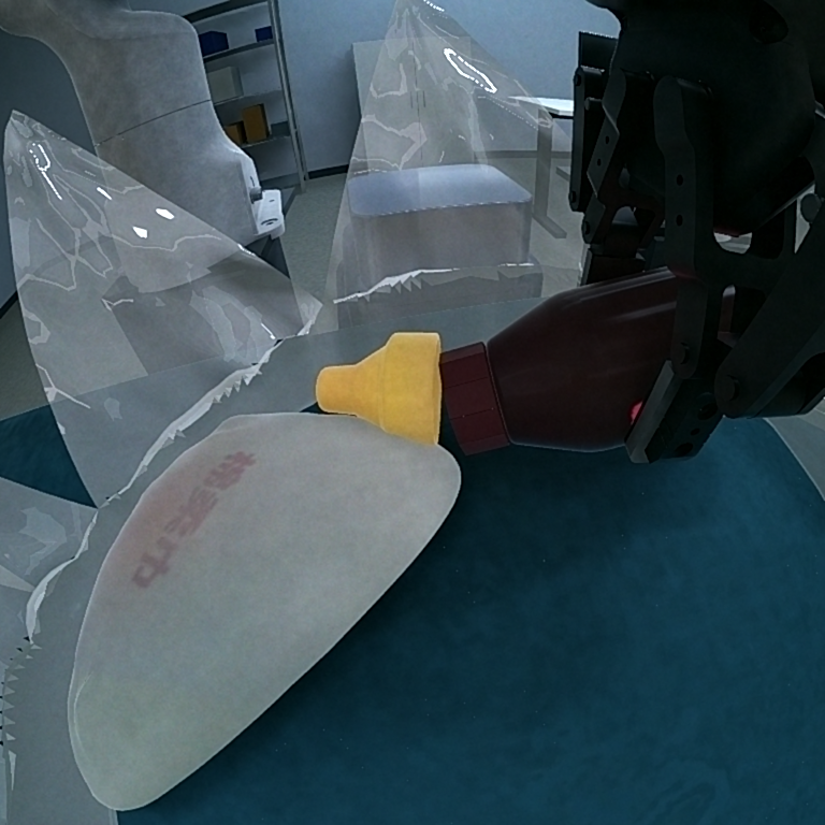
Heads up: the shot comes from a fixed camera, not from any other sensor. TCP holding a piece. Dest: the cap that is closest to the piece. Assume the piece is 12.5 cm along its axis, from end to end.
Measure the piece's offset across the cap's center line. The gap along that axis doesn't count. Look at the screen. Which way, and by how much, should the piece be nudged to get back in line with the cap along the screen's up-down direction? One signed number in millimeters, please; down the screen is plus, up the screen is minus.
-4.4 mm
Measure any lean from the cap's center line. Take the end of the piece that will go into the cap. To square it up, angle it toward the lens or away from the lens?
Toward the lens
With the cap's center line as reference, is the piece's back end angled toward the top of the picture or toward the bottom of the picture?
up
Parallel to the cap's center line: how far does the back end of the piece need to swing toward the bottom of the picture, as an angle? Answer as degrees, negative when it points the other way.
16
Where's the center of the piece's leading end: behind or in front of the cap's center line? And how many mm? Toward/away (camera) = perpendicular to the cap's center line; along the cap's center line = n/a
Hard to tell from this view: somewhere between 20.0 mm in front and 5.0 mm behind. I'd look again from closer, or from another side.
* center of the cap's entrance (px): [437, 391]
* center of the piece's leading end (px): [455, 404]
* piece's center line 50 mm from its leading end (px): [593, 368]
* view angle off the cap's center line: 86 degrees
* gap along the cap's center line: 6.7 mm
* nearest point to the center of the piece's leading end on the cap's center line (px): [455, 391]
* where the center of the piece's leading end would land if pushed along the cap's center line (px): [436, 403]
